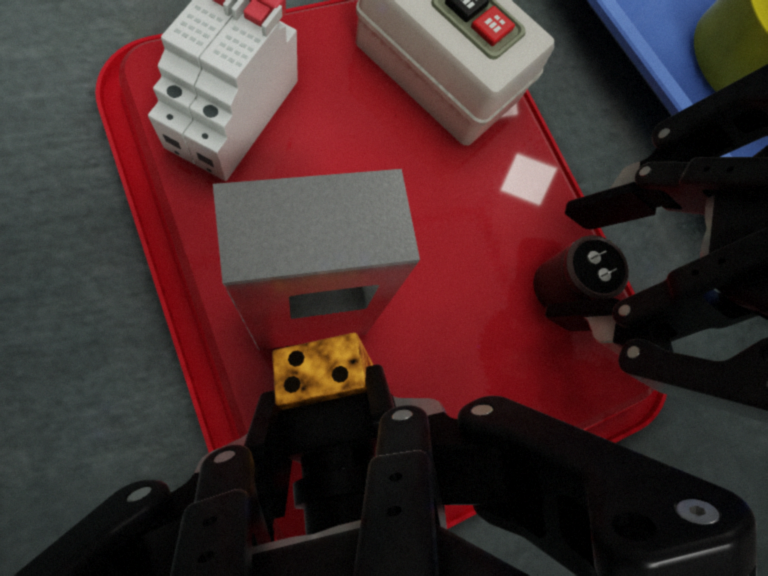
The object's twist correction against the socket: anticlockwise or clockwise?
The twist correction is clockwise.

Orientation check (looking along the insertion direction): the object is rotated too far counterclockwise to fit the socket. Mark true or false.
True

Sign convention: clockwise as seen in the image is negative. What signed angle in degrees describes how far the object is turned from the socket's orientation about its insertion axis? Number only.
15

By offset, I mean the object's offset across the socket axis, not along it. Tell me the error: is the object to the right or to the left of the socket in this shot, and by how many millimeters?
To the left, 4.6 millimeters

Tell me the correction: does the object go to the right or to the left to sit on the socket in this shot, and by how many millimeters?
To the right, 4.6 millimeters

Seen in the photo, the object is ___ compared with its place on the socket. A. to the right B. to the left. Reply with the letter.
B

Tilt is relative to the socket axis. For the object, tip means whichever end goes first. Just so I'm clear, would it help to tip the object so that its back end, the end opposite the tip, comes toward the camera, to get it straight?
No

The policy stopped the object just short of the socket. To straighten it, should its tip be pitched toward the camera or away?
Its tip should be pitched toward the camera.

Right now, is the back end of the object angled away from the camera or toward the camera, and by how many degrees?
Toward the camera, 14 degrees

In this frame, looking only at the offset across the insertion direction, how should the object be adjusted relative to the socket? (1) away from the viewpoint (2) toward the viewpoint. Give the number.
2

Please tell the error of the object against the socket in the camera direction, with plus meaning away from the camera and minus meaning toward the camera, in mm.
+4.9 mm
